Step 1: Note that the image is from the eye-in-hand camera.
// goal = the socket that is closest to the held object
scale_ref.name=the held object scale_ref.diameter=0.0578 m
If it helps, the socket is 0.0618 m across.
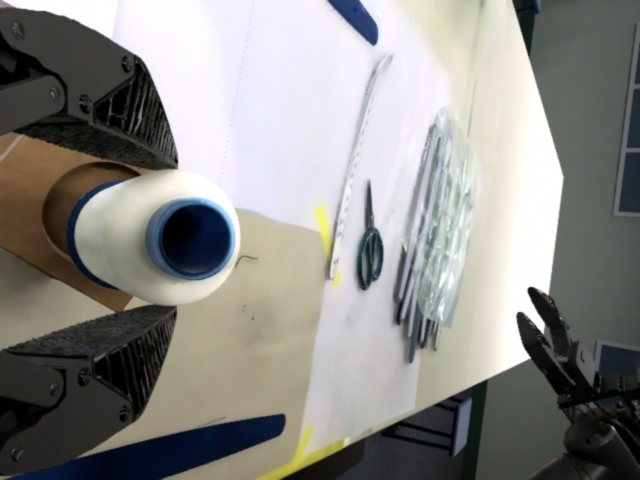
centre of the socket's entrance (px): (105,217)
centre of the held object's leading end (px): (126,235)
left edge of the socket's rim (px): (42,224)
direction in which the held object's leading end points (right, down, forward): [-0.54, -0.01, 0.84]
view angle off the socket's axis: 14.3°

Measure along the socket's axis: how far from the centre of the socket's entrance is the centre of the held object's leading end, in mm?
Hard to tell from nearly end-on: about 3 to 34 mm. A side view would settle it.
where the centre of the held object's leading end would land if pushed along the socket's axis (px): (119,225)
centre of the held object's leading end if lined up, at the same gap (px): (112,226)

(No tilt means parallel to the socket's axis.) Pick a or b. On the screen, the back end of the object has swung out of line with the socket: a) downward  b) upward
b

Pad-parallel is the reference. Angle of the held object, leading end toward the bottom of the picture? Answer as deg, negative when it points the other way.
0.5

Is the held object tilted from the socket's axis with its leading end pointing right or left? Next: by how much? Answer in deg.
3.1° left

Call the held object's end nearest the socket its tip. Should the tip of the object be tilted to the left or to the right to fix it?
The tip should be tilted to the right.

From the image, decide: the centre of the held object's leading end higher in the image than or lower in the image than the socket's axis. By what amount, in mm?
5.7 mm lower

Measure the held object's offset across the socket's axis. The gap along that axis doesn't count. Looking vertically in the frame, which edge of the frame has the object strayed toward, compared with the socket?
The bottom edge
